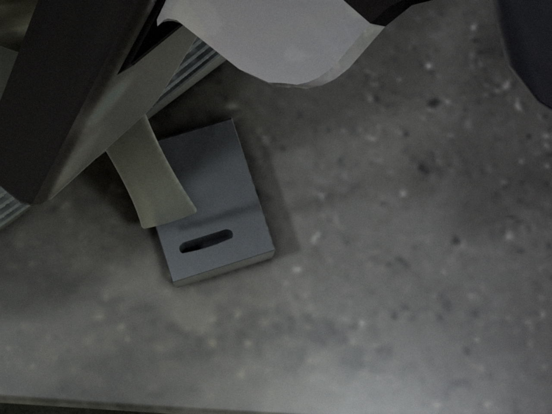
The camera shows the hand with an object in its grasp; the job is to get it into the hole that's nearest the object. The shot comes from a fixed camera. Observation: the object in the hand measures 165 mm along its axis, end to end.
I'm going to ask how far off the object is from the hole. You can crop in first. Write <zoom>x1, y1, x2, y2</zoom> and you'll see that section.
<zoom>70, 70, 260, 260</zoom>
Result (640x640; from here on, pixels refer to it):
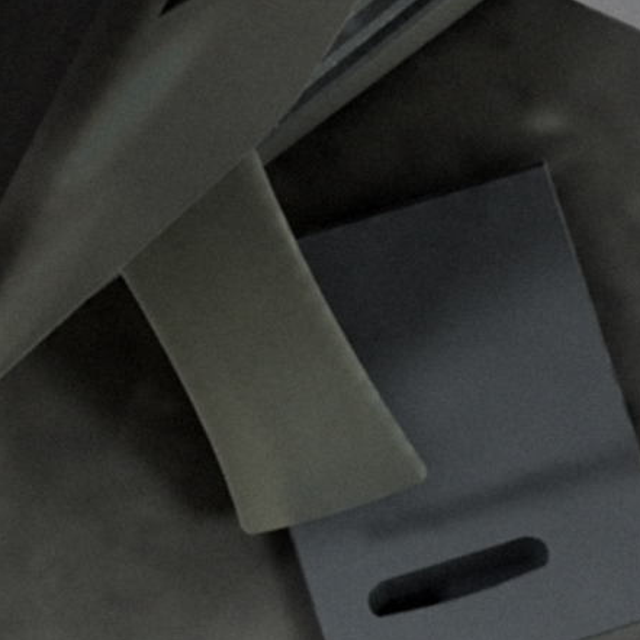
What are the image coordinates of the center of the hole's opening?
[458, 577]
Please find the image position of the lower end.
[335, 500]
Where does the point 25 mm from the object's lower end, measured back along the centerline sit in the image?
[303, 446]
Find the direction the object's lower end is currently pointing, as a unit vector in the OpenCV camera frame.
[-0.05, 0.16, 0.99]
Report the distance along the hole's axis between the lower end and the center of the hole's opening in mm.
Hard to tell when looking along the axis: roughly 0 to 22 mm. A look from the side would help.
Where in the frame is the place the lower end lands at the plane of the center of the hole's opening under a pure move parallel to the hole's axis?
[350, 533]
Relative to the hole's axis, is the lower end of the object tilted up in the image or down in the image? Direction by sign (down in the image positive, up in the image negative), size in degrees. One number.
-1
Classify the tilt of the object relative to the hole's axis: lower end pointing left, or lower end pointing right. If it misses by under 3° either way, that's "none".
none
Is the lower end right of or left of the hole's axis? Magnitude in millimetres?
8.8 mm left
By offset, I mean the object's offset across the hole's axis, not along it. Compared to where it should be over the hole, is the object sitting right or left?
left
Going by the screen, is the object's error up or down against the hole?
The error is up on the screen.
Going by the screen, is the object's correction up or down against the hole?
The correction is down on the screen.
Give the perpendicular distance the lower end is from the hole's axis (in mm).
9.5
